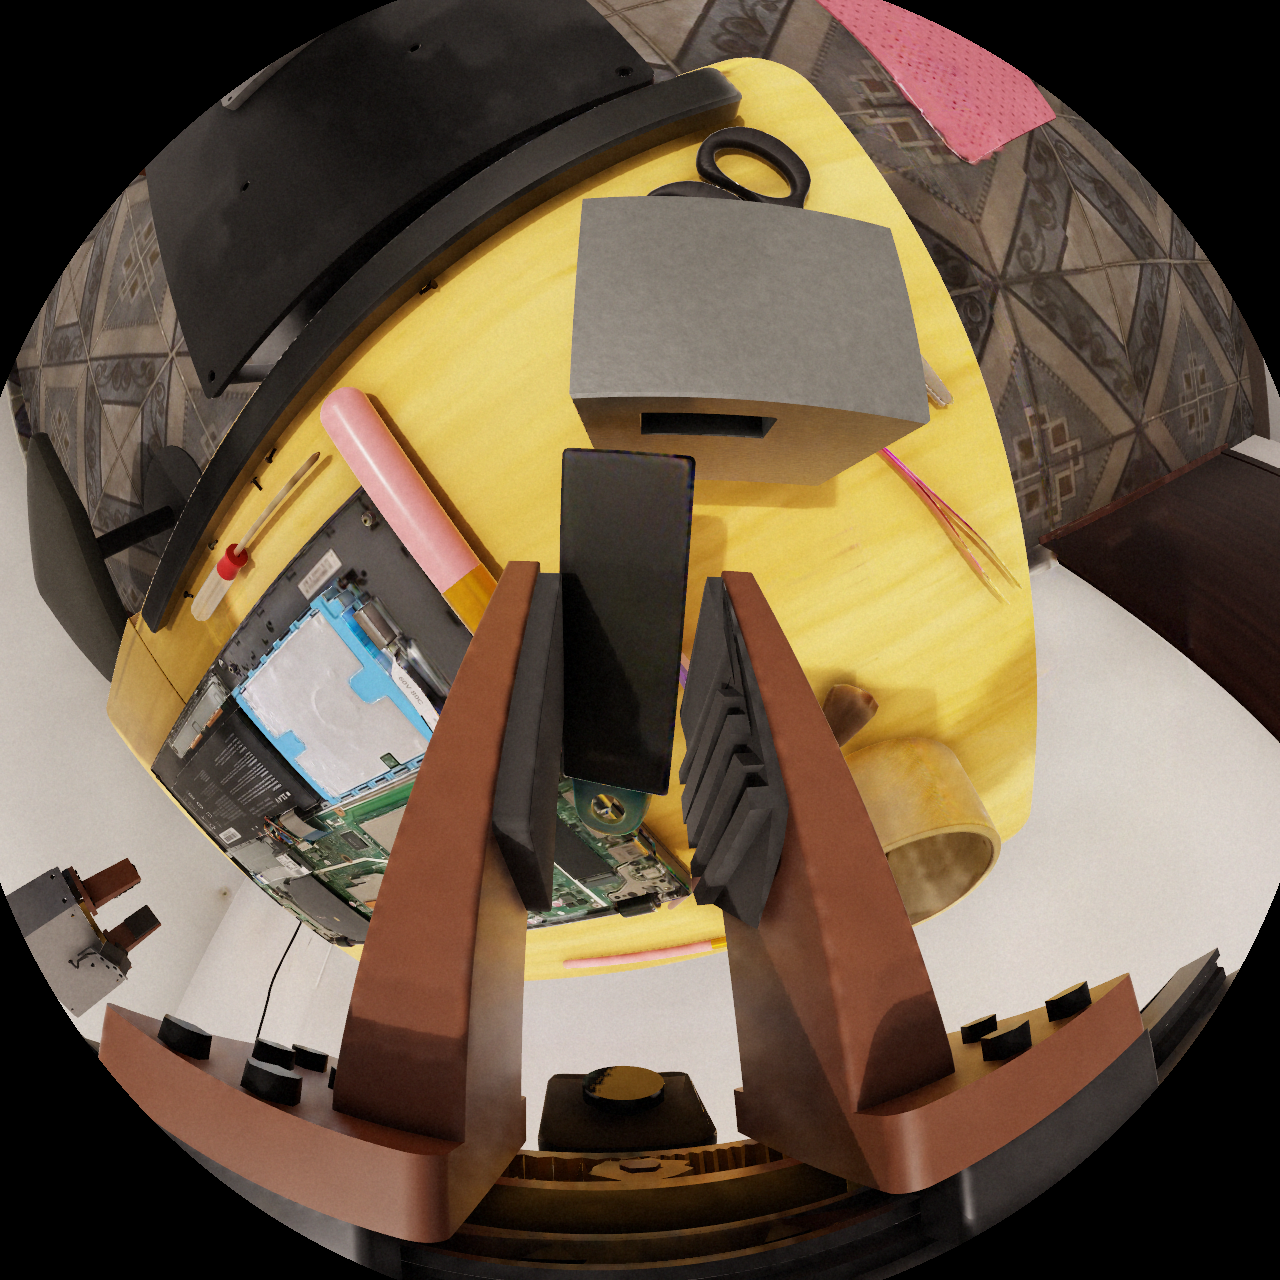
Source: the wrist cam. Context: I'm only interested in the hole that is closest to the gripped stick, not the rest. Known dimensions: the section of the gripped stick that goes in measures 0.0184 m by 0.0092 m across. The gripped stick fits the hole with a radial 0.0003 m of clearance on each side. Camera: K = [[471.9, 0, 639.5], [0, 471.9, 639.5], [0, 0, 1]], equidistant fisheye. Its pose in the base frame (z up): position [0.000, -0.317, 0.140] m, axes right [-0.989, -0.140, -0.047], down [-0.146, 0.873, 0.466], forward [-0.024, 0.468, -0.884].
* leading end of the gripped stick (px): (631,451)
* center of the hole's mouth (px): (706,425)
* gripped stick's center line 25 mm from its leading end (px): (621,618)
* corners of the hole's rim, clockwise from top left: (639,412), (778,418), (762,438), (641,434)
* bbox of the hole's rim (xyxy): [639, 412, 778, 438]
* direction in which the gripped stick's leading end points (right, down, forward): [0.07, -0.93, -0.35]
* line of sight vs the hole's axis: 71 degrees
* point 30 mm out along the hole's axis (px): (706,632)
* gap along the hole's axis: 4 mm
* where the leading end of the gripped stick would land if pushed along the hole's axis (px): (632,423)
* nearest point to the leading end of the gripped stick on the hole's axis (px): (706,453)
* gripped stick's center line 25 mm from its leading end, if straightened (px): (631,627)
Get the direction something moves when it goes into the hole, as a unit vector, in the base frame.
[0.14, -0.92, -0.36]
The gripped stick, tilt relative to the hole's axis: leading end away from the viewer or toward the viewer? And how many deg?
14 degrees toward
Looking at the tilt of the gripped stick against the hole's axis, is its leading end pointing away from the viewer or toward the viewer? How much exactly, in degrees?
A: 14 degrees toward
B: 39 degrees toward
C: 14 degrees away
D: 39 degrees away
A
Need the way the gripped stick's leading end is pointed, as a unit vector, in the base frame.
[0.08, -0.99, -0.13]
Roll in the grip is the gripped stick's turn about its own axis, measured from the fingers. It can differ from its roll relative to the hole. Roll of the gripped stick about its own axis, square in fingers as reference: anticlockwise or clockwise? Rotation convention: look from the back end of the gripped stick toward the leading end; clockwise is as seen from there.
anticlockwise
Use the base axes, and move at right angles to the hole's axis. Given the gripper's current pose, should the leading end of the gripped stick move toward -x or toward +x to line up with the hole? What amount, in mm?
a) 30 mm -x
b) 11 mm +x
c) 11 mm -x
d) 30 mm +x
c
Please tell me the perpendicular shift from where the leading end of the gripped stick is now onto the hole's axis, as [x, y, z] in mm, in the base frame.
[-10.5, -1.4, -0.7]
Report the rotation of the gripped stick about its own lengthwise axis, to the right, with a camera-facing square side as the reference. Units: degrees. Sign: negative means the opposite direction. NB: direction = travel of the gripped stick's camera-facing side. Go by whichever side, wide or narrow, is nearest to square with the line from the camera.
-7
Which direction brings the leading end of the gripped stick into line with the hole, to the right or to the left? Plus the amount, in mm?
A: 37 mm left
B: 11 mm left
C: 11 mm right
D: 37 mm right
C
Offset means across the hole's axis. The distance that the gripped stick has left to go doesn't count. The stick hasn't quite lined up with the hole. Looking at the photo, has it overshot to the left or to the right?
It has overshot to the left.
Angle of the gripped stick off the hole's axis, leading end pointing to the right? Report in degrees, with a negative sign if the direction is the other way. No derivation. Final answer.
4
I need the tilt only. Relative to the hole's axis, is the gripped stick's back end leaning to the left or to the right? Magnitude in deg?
4 degrees left
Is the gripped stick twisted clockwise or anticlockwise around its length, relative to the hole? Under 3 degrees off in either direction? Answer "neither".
anticlockwise
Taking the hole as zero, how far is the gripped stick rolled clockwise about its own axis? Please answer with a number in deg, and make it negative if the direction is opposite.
-4
